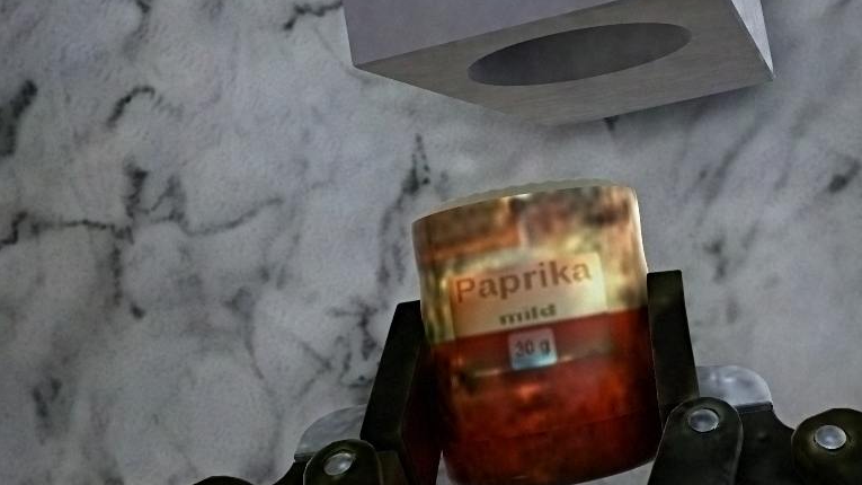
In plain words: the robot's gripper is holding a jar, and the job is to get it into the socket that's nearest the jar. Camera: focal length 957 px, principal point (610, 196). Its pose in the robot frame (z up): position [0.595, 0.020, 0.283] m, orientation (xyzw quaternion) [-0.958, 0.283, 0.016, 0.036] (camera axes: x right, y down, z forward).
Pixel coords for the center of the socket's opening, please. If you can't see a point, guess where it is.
(579, 57)

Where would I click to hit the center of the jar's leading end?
(522, 195)

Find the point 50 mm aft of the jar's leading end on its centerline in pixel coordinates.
(562, 447)

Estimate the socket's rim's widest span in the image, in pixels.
229 px

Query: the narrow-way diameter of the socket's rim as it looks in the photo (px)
50 px

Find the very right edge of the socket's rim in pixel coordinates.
(691, 38)

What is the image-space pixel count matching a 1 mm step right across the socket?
4.9

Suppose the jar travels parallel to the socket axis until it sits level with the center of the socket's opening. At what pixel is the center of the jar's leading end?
(500, 69)

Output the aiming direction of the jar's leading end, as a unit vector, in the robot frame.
[0.39, 0.92, -0.06]

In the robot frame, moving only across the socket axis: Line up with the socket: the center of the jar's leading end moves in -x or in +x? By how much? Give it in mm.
+x, 15.0 mm

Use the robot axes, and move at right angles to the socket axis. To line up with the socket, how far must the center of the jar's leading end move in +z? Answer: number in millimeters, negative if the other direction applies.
-2.2

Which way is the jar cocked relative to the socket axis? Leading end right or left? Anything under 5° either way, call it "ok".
ok

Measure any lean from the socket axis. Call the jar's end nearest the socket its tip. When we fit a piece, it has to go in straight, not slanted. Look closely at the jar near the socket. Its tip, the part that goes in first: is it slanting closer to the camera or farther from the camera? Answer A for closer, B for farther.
B

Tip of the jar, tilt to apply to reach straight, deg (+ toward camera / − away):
3°

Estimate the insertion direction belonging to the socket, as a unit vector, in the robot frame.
[0.39, 0.92, 0.00]

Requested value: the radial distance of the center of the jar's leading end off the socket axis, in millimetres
16.4 mm
